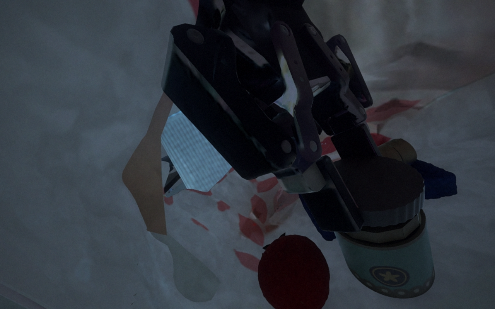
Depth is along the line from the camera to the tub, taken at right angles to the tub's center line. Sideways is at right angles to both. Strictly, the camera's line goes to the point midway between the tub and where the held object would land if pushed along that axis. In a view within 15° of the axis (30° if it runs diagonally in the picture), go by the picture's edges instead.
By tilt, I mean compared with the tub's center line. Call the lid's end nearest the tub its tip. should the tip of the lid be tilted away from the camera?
no
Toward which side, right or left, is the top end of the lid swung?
right
